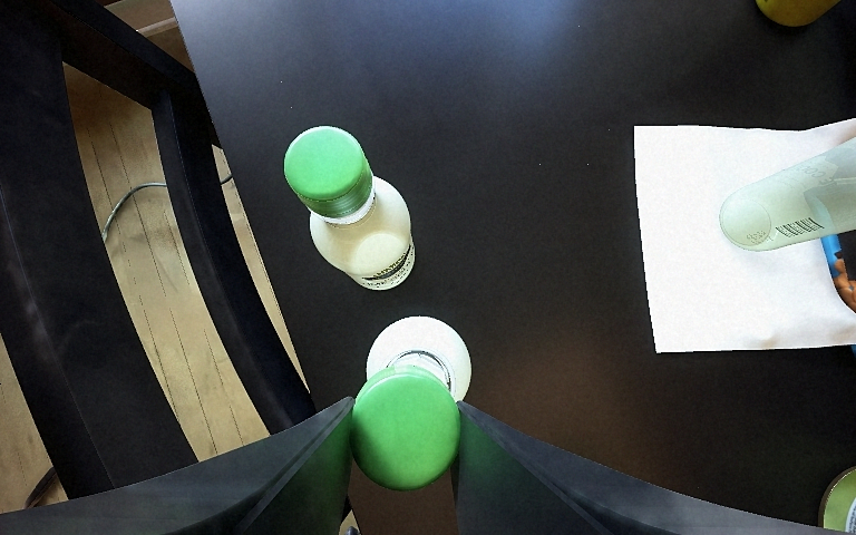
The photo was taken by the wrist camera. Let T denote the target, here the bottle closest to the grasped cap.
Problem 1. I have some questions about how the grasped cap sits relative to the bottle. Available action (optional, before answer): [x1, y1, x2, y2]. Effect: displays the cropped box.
[310, 300, 470, 460]
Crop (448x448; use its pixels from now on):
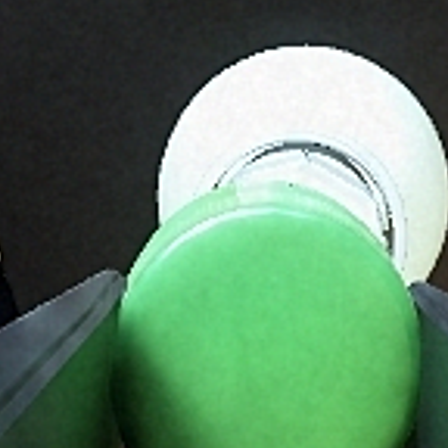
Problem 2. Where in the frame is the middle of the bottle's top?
[292, 260]
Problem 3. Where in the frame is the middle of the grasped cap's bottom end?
[262, 320]
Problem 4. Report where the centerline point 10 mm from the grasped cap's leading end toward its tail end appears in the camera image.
[266, 347]
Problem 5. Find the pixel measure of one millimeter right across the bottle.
9.7
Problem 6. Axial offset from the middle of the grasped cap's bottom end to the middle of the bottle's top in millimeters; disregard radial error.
Can't tell exactly when looking along the axis: probably 9 to 22 mm. A side view would help.
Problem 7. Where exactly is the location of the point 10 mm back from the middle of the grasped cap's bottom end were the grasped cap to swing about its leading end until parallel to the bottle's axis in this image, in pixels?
[256, 346]
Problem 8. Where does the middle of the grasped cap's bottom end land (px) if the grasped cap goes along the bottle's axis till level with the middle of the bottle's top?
[268, 297]
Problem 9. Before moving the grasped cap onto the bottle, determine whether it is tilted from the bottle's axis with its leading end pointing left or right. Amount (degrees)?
5° left
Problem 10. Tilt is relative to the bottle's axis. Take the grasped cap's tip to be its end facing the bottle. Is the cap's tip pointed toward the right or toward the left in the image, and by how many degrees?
Toward the left, 5°
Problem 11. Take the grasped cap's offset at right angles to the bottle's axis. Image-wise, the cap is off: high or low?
Low
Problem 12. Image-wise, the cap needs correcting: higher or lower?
Higher
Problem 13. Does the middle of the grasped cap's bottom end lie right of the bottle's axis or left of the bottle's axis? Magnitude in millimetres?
2.5 mm left
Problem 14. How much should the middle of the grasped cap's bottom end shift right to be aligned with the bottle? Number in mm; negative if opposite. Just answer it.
+2.5
